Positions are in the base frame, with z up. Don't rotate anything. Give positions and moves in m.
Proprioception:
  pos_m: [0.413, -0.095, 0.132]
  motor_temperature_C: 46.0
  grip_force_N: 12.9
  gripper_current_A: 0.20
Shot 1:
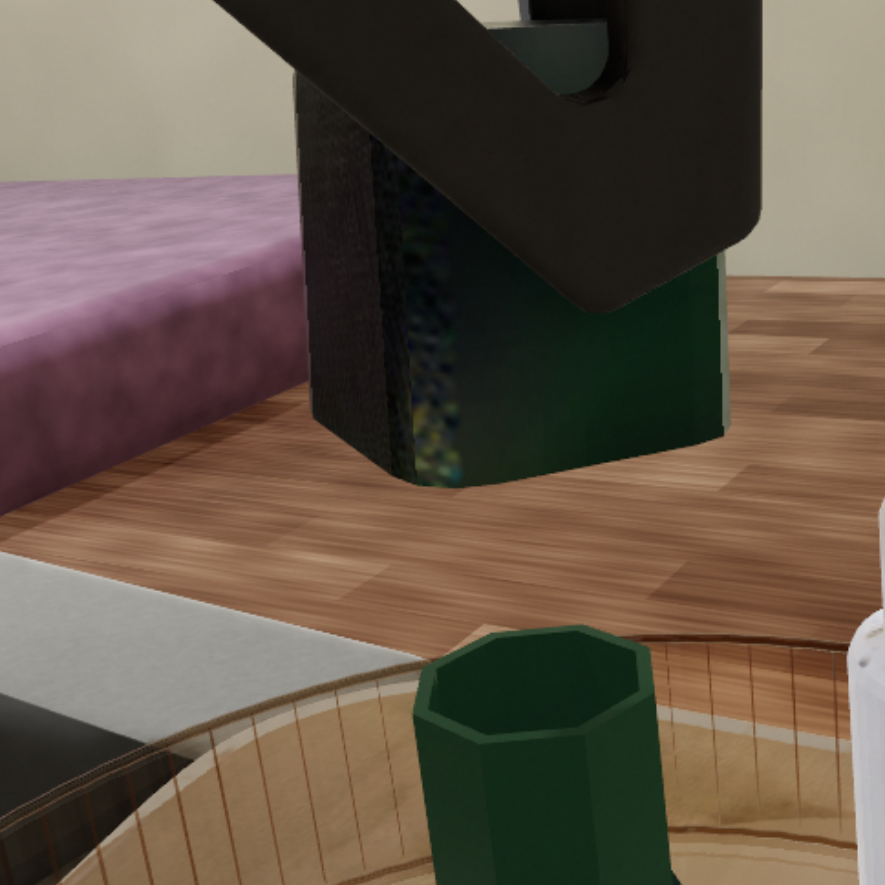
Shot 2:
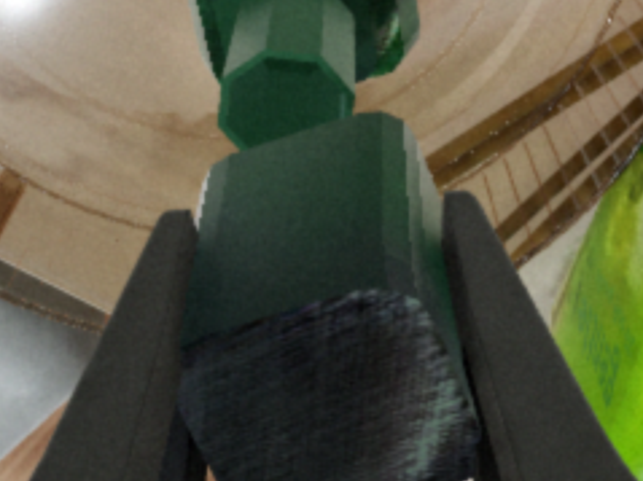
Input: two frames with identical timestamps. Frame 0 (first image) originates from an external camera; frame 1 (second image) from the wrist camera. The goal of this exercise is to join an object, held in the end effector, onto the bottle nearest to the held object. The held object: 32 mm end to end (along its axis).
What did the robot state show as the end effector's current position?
[0.413, -0.095, 0.132]

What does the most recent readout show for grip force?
12.9 N
